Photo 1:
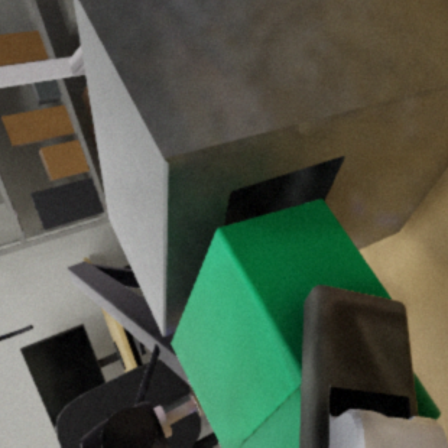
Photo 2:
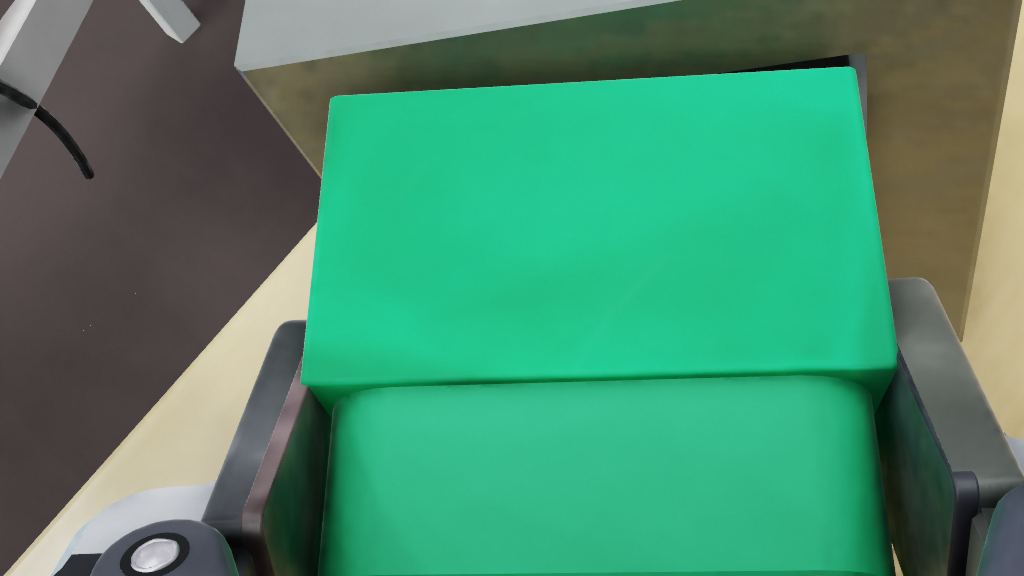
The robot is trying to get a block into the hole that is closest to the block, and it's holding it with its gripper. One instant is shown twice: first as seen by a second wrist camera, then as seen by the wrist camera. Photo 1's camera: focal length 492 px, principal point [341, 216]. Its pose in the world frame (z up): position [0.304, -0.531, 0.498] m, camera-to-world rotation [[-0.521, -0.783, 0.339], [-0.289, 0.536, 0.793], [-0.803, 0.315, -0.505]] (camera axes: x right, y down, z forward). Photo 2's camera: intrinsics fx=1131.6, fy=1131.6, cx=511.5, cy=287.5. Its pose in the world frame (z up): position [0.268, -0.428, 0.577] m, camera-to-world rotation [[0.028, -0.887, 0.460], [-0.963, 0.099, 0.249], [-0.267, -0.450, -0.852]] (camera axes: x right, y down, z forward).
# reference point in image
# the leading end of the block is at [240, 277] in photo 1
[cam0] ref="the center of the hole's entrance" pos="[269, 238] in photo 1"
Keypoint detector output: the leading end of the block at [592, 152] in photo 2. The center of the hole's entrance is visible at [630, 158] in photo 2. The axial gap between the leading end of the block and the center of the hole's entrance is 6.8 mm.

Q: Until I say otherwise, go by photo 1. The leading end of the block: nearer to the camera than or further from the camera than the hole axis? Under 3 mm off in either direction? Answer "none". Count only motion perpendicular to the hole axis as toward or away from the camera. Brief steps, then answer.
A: Photo 1: leading end at [240, 277], hole at [269, 238]
Photo 2: leading end at [592, 152], hole at [630, 158]
Let g be the gap along the axis, d the offset away from photo 1's camera, and s the offset to the right in photo 1
s ≈ -12.7 mm
In photo 1 it looks 5.4 mm out along the axis: 0.93 g + 0.38 d + 0.02 s = 5.4
In photo 2 it looks -4.9 mm across the axis (right is positive): -0.86 d + 0.5 s = -4.9
Solving: g = 6.8 mm, d = -1.7 mm
Answer: none
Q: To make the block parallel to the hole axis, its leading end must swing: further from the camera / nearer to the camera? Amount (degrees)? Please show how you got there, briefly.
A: If it were straight, the block would be seen about 70° from end-on
It's seen about 70° from end-on
Its back end leans 70 - 70 = 0°
Answer: 0 degrees
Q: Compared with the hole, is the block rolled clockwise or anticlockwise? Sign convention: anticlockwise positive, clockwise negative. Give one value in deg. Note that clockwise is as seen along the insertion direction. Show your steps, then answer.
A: Across its leading end, its midline runs from [189, 296] to [284, 261]
Matched to the hole, that would run from [188, 300] to [286, 257]
So it's rolled about 9° clockwise
Answer: -9
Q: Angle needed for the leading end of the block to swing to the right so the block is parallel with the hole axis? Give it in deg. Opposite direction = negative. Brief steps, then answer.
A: Leading end at [240, 277]
30 mm back along its center line: [293, 370]
If it were straight, that would be at [291, 371]
The difference has a component of 2.2 px to the right
At about 3.9 px/mm, that's 2.2 / 3.9 = 0.6 mm
Its back end leans asin(0.6 / 30) = 1° that way, so its leading end points to the left
Answer: 1
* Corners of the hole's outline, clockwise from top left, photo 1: [230, 191], [346, 155], [293, 267], [209, 303]
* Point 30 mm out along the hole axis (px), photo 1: [320, 325]
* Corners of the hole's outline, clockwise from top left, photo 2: [375, 123], [866, 51], [866, 192], [451, 239]
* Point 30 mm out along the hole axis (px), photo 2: [635, 350]
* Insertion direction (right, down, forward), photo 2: [0.03, -0.89, 0.46]
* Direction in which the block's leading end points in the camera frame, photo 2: [0.01, -0.89, 0.45]
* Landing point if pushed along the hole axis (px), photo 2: [592, 110]
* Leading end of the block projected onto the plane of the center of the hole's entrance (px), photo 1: [229, 258]
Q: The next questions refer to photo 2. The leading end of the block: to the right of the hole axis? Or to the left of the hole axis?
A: Left
